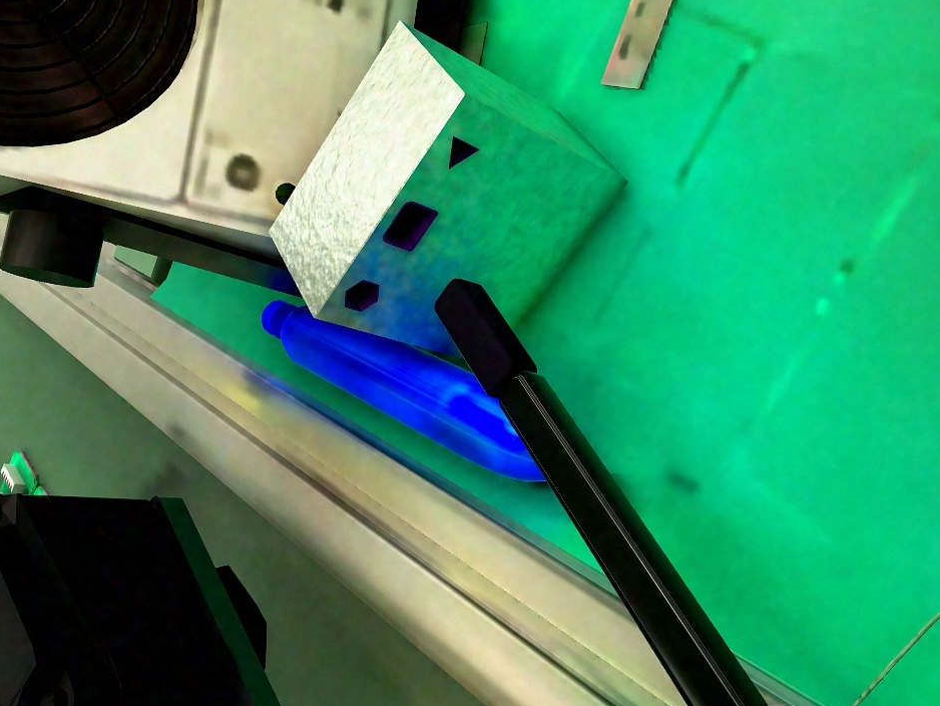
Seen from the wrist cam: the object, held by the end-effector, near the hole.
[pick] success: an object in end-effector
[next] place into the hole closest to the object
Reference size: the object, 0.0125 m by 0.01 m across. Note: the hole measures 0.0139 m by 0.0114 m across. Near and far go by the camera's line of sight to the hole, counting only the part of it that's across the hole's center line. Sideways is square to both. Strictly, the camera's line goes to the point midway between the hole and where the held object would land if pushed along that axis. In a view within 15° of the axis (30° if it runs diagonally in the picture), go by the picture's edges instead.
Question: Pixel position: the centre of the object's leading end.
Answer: [453, 292]

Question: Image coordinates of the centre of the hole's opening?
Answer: [409, 226]

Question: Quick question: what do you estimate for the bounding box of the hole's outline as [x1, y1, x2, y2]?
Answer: [382, 201, 436, 249]

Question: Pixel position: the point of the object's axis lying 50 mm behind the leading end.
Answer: [536, 420]

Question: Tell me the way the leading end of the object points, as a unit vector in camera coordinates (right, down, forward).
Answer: [-0.44, -0.67, 0.59]

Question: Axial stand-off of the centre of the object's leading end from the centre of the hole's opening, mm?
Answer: 30 mm

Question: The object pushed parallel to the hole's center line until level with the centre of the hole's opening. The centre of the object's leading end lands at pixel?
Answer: [411, 231]

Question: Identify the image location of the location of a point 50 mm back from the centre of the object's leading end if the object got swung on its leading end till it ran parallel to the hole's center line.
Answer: [537, 414]

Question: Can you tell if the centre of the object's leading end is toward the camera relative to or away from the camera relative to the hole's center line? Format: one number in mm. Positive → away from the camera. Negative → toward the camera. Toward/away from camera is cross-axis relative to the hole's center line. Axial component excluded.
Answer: 2

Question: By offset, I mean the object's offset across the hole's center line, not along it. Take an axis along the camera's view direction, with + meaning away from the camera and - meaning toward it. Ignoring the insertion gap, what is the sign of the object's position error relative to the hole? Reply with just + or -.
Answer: +

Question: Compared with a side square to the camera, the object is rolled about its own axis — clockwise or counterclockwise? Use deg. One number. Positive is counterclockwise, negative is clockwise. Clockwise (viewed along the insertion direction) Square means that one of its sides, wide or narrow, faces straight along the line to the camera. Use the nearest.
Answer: 30

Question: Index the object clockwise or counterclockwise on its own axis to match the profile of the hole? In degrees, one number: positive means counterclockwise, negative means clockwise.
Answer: -2

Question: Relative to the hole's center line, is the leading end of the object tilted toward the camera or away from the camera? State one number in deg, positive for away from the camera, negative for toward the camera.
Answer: -2
